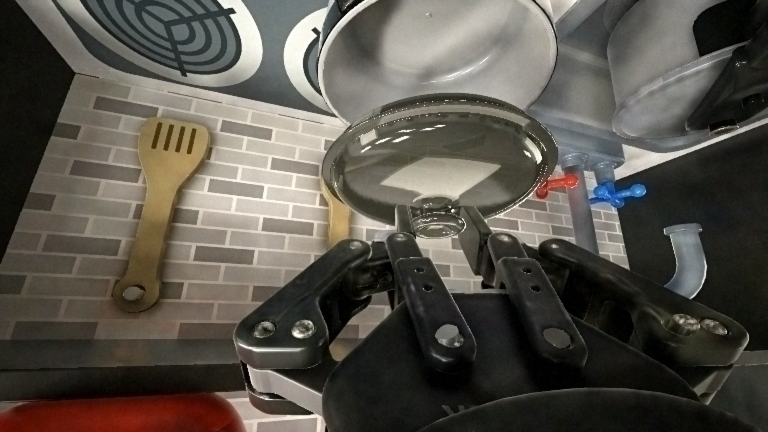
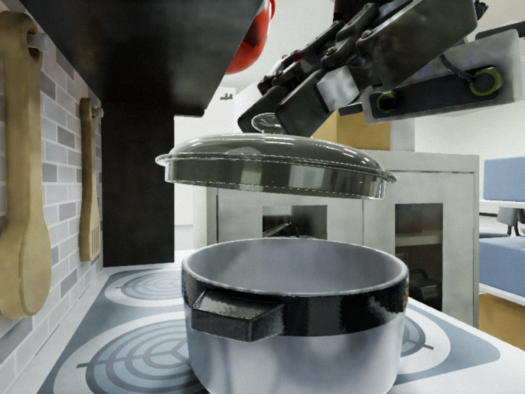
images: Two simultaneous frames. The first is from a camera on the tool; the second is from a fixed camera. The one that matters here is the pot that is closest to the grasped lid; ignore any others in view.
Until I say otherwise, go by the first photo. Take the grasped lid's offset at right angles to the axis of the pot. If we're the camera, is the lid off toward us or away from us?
away from us
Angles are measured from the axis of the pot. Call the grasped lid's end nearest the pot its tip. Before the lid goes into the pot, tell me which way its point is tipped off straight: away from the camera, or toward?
Away
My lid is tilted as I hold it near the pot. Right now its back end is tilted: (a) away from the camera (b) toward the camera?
b
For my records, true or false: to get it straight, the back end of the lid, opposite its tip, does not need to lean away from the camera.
False
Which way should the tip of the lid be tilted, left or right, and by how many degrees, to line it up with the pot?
Right, 2 degrees
